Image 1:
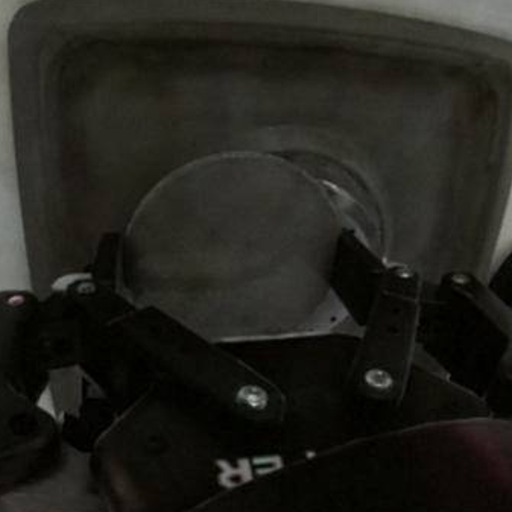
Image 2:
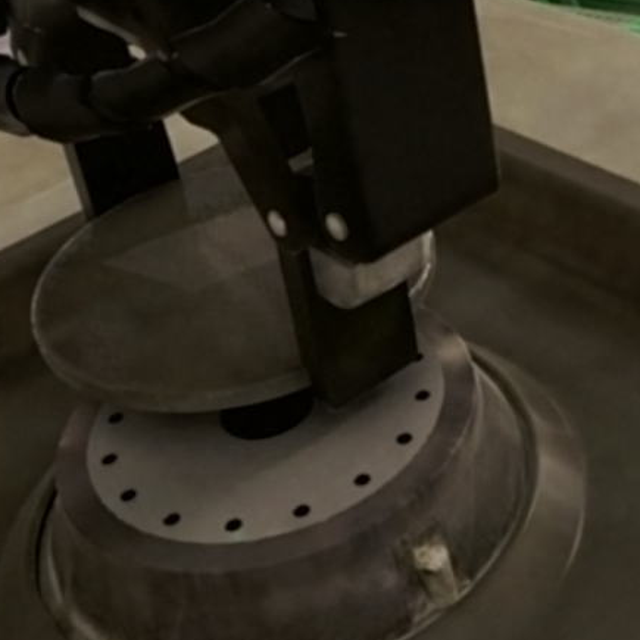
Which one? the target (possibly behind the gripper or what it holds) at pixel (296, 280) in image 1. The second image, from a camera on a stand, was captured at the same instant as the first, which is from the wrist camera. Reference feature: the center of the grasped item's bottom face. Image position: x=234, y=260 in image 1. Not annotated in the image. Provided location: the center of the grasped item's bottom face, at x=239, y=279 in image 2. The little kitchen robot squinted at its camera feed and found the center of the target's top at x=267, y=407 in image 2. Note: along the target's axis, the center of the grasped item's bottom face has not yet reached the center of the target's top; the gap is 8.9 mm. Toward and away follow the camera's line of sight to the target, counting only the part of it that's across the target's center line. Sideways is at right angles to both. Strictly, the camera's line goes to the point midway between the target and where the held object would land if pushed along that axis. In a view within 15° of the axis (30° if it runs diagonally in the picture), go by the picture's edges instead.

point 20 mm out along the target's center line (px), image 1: x=310, y=307
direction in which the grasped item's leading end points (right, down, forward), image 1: [-0.04, -0.36, 0.93]
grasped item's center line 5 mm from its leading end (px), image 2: x=234, y=260
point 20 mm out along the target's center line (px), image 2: x=242, y=323
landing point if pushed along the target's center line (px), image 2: x=249, y=313
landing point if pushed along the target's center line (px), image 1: x=231, y=249
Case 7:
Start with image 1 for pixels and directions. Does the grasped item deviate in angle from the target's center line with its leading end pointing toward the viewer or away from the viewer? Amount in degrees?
0°
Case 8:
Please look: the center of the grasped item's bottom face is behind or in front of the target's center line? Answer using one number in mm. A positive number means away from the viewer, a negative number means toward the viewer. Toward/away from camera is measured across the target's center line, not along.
-26
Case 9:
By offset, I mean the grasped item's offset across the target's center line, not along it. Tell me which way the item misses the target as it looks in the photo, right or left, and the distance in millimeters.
Left, 19 millimeters
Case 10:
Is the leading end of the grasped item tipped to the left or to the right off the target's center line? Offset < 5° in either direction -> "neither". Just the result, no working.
neither
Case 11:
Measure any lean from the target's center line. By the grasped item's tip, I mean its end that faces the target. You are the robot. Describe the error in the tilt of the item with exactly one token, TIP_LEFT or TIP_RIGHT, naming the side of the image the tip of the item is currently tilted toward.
TIP_LEFT
